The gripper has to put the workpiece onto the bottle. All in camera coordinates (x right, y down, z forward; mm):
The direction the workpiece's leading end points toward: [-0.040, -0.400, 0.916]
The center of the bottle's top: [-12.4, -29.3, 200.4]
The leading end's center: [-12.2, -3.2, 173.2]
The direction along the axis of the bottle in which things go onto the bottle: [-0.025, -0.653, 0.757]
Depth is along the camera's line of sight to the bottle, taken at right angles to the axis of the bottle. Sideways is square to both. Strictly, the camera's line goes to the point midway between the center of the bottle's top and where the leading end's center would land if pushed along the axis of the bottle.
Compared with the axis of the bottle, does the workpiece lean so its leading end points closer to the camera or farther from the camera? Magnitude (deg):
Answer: farther, 17 degrees

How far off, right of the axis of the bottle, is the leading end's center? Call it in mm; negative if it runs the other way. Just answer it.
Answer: -0.6

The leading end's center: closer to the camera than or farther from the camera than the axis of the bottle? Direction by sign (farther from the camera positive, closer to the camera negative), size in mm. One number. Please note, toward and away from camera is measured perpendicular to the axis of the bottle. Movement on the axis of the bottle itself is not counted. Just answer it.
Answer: 2.1
